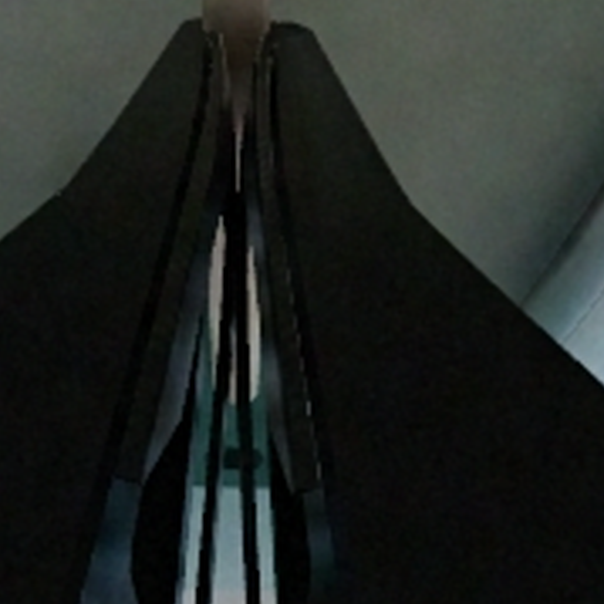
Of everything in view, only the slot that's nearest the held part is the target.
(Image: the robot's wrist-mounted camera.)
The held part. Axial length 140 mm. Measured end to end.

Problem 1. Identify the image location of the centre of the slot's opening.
(233, 458)
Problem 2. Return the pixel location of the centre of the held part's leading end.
(235, 400)
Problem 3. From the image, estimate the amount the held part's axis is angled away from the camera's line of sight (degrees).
25.1°
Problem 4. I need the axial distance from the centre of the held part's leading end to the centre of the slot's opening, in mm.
9.1 mm
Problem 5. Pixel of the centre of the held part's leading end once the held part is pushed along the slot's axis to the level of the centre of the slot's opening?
(235, 428)
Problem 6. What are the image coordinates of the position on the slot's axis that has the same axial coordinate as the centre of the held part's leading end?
(234, 431)
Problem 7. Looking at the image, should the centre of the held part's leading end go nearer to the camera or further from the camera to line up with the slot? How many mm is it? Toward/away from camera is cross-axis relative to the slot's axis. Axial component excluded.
Nearer, 5.2 mm
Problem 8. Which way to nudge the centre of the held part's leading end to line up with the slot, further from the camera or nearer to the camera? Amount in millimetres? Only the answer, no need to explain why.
Nearer, 5.2 mm
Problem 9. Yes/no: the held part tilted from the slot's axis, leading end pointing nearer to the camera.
No
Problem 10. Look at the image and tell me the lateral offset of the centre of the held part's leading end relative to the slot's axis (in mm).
5.2 mm
